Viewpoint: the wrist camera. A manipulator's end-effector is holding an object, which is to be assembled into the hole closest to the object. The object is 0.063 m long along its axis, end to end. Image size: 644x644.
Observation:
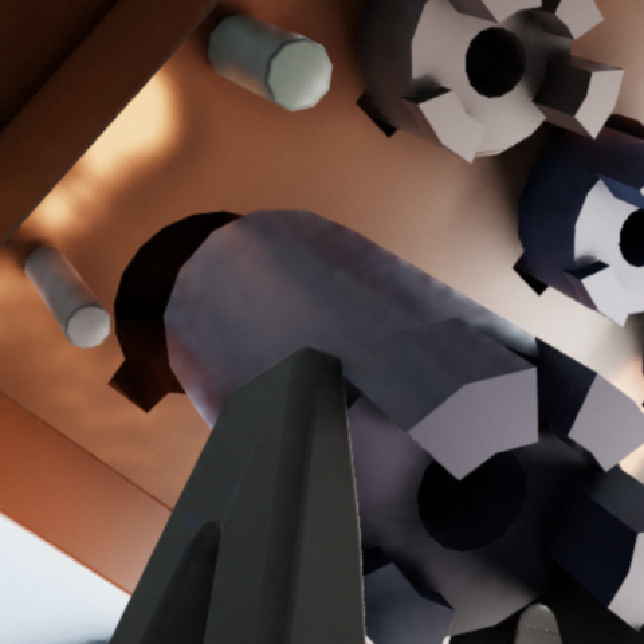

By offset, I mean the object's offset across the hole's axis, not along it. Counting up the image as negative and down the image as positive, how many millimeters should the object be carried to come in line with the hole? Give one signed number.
+13.5 mm
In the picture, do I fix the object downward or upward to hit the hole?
Fix it downward in the picture.
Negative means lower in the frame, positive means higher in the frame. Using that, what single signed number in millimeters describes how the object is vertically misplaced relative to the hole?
+13.5 mm
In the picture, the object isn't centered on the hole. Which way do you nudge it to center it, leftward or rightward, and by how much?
Rightward, 2.3 mm
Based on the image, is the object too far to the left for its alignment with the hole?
Yes
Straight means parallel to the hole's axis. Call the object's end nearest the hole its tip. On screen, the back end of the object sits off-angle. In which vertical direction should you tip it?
Down
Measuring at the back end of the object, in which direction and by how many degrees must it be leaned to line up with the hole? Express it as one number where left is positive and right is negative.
-4°
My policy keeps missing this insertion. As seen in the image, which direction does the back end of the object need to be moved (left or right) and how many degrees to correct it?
Right, 4 degrees
